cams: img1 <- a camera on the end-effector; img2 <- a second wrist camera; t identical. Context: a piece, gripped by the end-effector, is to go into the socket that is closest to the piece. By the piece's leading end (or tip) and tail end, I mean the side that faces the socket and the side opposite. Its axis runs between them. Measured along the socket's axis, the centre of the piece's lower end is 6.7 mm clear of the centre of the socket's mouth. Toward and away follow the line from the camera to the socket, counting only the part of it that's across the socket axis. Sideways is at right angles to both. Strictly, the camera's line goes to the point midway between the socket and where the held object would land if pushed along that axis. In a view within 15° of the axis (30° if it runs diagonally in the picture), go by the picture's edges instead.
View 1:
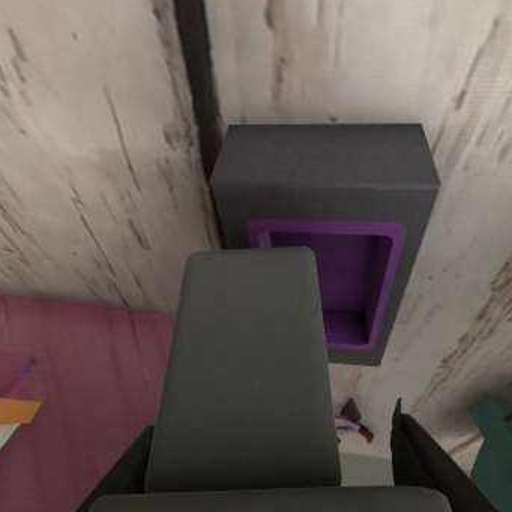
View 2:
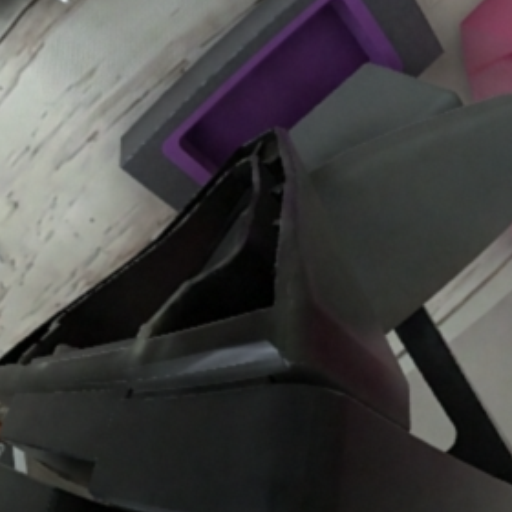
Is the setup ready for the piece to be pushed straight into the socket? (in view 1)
No. Tilt the piece's tail end 7.4° left, pivoting on its leading end. Move the piece 21.4 mm right and 3.1 mm away from the camera. Then guide it straight in.
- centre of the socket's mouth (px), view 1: x=322, y=298
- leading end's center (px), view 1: x=259, y=306
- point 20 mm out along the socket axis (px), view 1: x=321, y=357
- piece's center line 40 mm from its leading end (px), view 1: x=258, y=451
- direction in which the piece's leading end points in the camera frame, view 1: [-0.02, -0.70, 0.71]
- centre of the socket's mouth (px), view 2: x=290, y=104
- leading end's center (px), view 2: x=321, y=158
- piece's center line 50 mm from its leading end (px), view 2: x=386, y=225
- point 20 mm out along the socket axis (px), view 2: x=312, y=125
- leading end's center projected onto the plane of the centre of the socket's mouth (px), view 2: x=314, y=150
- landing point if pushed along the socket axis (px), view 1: x=262, y=288
